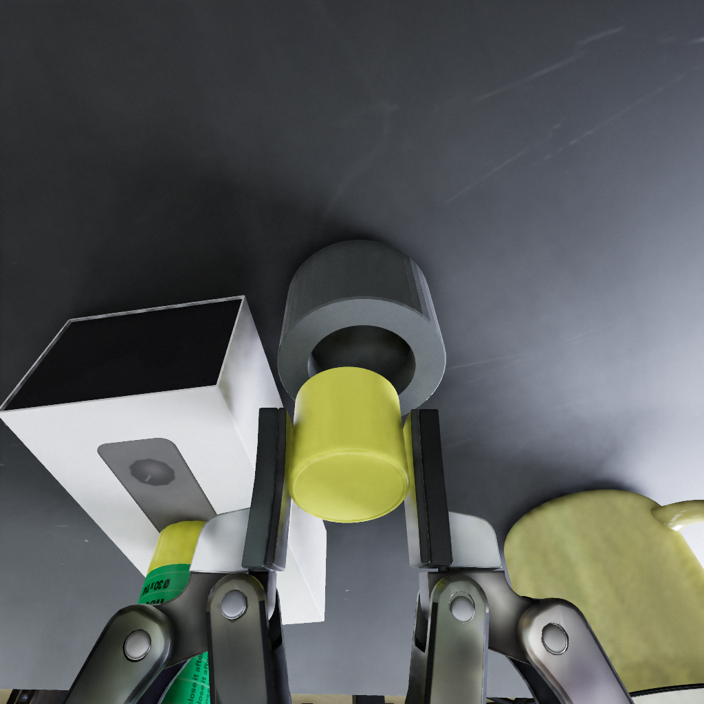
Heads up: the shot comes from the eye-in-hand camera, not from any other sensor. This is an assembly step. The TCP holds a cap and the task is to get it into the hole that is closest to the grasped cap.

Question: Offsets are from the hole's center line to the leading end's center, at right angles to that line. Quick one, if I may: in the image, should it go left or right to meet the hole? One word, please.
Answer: right

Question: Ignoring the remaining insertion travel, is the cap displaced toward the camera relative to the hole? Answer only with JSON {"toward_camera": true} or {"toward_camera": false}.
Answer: {"toward_camera": false}

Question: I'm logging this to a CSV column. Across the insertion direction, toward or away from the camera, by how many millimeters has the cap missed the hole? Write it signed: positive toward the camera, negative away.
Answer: -8
